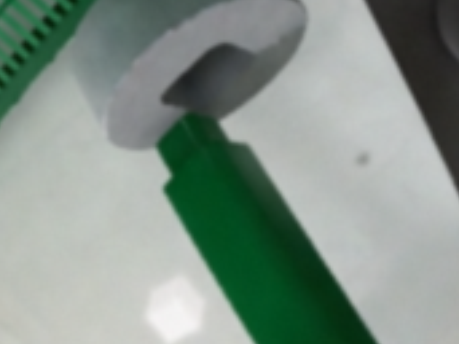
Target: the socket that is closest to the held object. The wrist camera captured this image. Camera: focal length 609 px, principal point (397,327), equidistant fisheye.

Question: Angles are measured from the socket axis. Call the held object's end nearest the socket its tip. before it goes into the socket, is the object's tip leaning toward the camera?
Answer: no
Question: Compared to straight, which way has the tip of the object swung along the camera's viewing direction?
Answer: Away from the camera
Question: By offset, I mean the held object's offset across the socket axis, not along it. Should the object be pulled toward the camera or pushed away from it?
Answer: pulled
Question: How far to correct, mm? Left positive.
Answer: -13.8 mm
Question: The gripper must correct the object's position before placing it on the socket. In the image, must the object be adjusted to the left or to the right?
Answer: To the right
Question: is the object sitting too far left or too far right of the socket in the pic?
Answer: too far left
